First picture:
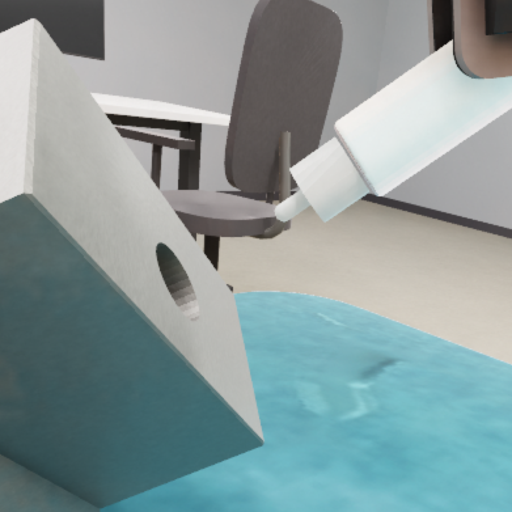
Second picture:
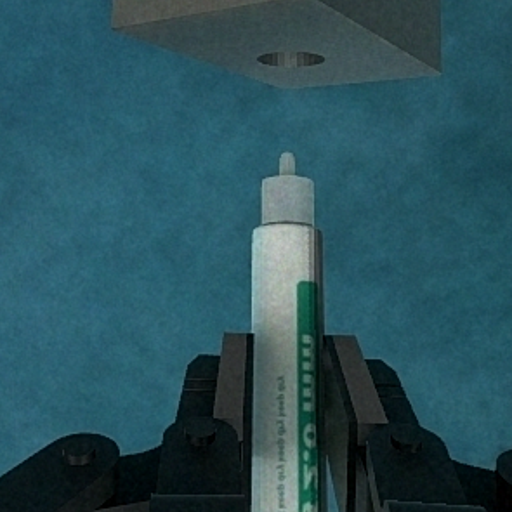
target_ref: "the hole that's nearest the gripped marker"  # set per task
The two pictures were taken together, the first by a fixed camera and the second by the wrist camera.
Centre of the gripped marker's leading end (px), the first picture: [276, 217]
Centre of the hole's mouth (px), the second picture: [291, 59]
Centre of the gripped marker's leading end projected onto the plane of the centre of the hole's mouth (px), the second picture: [288, 55]
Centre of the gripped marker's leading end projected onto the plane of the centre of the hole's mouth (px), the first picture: [166, 263]
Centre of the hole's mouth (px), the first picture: [178, 282]
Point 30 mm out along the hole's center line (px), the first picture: [313, 226]
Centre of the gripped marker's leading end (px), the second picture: [287, 152]
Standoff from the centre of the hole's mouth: 24.1 mm
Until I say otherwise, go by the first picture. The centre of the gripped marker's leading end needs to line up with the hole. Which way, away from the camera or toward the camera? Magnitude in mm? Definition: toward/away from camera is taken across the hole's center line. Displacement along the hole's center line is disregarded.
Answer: Away, 1.5 mm
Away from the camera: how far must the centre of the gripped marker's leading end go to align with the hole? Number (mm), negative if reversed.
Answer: 1.5
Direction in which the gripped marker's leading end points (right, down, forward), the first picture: [-0.84, 0.53, 0.15]
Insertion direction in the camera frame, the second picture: [0.03, -0.99, 0.15]
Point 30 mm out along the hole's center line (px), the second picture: [289, 177]
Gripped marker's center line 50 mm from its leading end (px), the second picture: [288, 371]
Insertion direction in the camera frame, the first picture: [-0.93, 0.36, 0.07]
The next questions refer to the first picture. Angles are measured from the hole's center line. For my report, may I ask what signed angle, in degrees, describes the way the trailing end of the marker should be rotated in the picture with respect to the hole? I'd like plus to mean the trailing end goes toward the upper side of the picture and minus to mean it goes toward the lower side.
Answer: -12°
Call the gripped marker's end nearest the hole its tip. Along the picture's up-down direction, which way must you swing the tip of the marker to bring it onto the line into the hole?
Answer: Upward
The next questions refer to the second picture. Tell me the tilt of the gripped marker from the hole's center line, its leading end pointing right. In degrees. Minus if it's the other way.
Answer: -1
